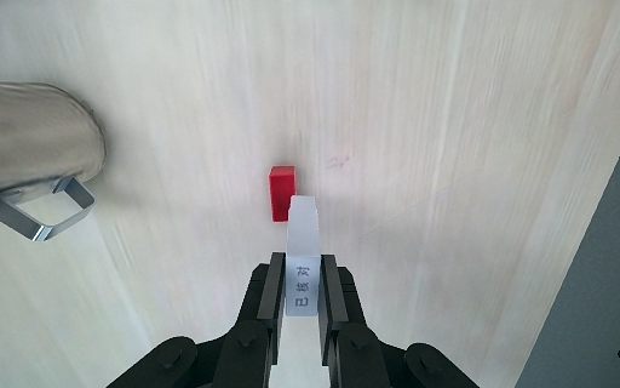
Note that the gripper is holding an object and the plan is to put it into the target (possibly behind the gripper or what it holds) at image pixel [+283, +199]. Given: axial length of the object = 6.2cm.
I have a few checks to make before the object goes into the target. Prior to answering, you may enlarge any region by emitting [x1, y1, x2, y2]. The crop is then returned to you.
[220, 150, 390, 320]
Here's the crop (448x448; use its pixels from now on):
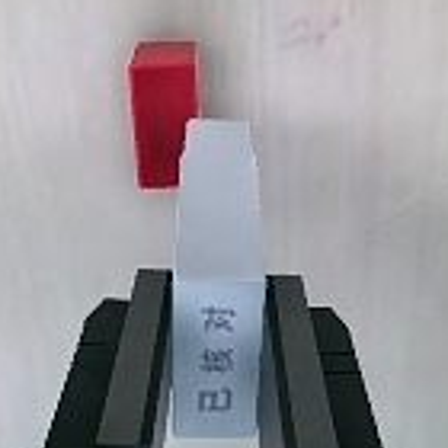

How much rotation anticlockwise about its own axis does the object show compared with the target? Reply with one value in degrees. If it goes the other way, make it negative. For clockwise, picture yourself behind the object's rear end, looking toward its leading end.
-3

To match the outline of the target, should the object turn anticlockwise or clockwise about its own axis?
anticlockwise

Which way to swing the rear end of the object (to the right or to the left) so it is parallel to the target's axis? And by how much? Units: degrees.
right, 1°

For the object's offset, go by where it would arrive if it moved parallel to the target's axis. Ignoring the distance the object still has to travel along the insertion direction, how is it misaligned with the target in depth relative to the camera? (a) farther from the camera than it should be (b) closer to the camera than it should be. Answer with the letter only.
a

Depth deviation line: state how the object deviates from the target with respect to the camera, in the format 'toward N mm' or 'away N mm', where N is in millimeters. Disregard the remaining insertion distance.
away 7.3 mm

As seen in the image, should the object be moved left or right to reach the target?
Left

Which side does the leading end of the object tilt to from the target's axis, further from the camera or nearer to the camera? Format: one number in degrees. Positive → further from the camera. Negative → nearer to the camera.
0
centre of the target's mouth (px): (166, 128)
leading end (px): (216, 182)
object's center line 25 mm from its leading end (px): (216, 237)
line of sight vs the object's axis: 29°
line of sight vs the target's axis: 24°
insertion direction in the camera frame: [-0.04, -0.38, 0.92]
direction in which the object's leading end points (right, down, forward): [-0.03, -0.39, 0.92]
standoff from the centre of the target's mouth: 1.52 cm
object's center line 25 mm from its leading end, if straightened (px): (217, 237)
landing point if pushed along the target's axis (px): (215, 155)
